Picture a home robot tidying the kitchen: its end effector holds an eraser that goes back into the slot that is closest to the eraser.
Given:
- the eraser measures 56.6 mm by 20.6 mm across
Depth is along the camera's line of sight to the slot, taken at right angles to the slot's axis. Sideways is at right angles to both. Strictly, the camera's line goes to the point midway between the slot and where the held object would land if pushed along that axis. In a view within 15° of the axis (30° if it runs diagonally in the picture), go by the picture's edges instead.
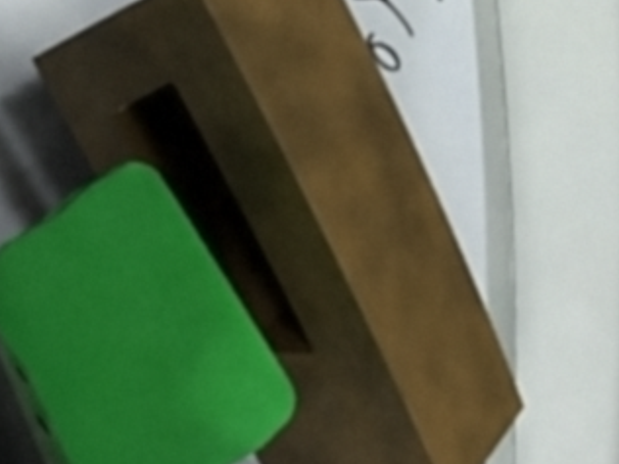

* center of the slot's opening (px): [211, 229]
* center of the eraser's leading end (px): [209, 280]
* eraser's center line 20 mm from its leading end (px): [123, 344]
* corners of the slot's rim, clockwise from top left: [107, 109], [174, 83], [316, 353], [242, 353]
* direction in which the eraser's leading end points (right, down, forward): [0.79, -0.56, 0.24]
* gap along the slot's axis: 7.9 mm
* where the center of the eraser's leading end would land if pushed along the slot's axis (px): [236, 257]
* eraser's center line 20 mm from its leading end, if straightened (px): [135, 343]
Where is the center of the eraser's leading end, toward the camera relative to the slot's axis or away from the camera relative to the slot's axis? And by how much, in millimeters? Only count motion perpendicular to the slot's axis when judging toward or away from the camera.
0.5 mm toward
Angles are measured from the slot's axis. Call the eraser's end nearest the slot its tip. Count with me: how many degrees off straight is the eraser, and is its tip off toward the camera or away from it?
16.6 degrees, toward the camera.
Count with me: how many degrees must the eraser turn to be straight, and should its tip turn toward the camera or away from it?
16.6 degrees, away from the camera.
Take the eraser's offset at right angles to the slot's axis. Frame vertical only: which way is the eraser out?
Toward the bottom
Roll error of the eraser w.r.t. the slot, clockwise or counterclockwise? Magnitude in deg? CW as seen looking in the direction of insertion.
4.2 degrees counterclockwise
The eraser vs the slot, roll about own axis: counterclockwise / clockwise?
counterclockwise
